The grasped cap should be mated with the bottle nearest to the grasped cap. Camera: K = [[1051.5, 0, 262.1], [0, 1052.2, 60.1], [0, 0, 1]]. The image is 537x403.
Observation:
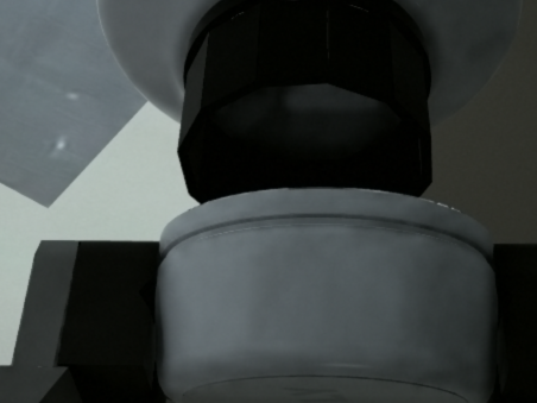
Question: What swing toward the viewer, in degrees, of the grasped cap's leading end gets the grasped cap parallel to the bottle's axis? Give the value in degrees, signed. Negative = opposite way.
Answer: -19
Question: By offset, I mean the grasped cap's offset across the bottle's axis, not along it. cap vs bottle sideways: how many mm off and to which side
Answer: 3 mm, right
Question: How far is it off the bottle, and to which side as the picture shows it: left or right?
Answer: 3 mm to the right
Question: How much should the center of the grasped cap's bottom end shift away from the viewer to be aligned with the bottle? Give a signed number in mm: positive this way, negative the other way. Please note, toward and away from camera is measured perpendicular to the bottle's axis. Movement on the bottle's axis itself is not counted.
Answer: 3
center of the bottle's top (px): (305, 166)
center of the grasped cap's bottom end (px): (325, 245)
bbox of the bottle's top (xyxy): [179, 77, 431, 242]
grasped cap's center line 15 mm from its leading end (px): (324, 371)
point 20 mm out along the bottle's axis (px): (303, 292)
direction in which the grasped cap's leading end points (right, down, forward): [0.03, -0.88, 0.47]
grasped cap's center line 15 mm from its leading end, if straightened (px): (325, 354)
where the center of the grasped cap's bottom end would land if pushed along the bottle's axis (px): (324, 153)
